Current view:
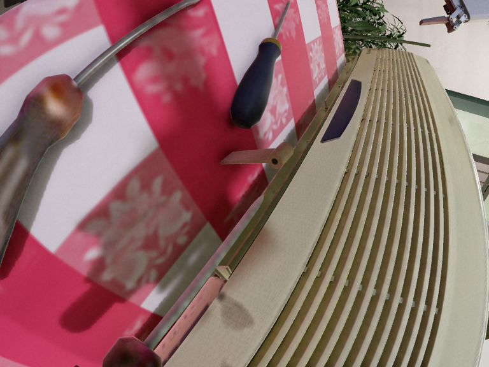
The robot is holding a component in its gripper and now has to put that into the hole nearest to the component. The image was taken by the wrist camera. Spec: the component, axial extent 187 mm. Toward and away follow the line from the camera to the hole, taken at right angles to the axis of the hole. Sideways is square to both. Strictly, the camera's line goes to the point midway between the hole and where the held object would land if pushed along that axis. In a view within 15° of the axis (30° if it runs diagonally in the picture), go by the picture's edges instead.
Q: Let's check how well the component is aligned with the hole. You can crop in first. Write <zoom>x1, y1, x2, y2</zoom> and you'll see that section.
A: <zoom>220, 140, 320, 240</zoom>
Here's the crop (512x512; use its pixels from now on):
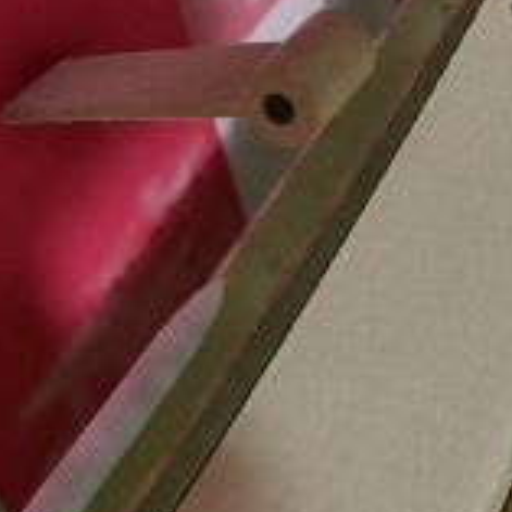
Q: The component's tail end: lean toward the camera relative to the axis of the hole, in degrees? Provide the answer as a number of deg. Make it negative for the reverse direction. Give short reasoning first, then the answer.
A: Leading end at [222, 281]
30 mm back along its center line: [99, 448]
If it were straight, that would be at [75, 449]
The difference has a component of 15.5 px toward the camera
At about 4.57 px/mm, that's 15.5 / 4.57 = 3.4 mm
Its tail end leans asin(3.4 / 30) = 7° that way, so its leading end points away from the camera
Answer: 7
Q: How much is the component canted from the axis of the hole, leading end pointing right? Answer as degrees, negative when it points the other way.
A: -3
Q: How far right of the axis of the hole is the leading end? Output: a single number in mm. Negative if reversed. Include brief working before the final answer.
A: Leading end at [222, 281], hole at [278, 109]
Gap along the axis ≈ 32.9 mm
Pushed straight in, it lands at [341, 140]
Its miss has a component of 67.5 px right
Scale that way ≈ 7.14 px/mm
Offset = 67.5 / 7.14 = 9.5 mm
Answer: 9.5
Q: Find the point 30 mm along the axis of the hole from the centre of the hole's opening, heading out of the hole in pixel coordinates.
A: [164, 228]
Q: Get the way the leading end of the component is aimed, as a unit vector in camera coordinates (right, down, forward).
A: [0.47, -0.53, 0.70]
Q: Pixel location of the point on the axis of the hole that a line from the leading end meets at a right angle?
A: [151, 242]
